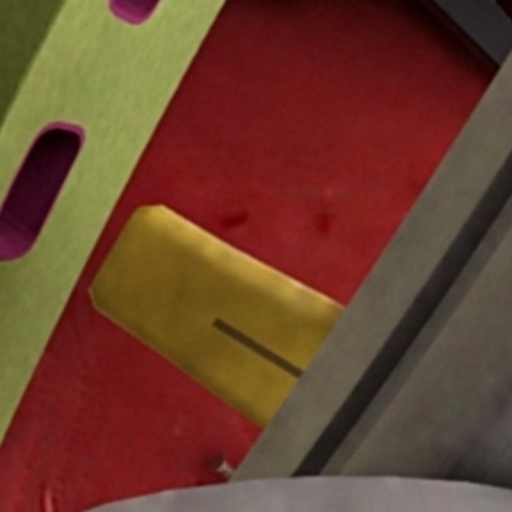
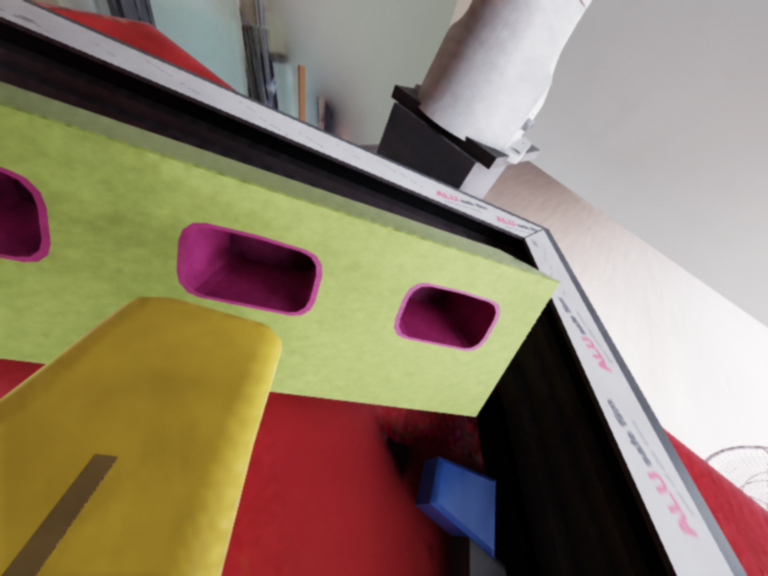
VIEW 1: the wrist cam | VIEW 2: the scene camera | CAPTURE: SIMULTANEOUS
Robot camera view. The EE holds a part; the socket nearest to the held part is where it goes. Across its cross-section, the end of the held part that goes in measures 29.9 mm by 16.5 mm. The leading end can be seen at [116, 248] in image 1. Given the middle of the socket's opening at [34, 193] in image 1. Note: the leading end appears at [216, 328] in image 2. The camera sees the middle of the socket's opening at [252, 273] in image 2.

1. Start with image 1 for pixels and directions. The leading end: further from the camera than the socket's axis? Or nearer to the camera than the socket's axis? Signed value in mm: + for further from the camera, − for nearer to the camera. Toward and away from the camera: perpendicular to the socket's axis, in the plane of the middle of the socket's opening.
2.6
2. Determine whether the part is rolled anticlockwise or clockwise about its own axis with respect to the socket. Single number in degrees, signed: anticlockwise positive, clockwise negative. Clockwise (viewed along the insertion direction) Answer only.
-6
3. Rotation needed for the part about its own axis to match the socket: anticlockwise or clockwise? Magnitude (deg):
6° anticlockwise
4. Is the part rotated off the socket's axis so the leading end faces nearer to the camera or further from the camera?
nearer
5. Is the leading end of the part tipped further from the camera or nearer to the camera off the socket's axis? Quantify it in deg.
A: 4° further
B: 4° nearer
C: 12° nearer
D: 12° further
C
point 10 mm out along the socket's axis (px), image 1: [65, 215]
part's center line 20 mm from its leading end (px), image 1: [190, 297]
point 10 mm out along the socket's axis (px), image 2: [241, 287]
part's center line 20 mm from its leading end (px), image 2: [152, 424]
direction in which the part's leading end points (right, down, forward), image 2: [-0.05, -0.57, 0.82]
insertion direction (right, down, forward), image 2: [-0.16, -0.42, 0.89]
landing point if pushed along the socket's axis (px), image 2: [250, 281]
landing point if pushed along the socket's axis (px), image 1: [39, 195]
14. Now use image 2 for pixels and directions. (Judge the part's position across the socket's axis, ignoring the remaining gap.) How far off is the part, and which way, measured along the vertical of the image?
2.4 mm toward the bottom
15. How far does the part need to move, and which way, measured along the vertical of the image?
2.4 mm toward the top
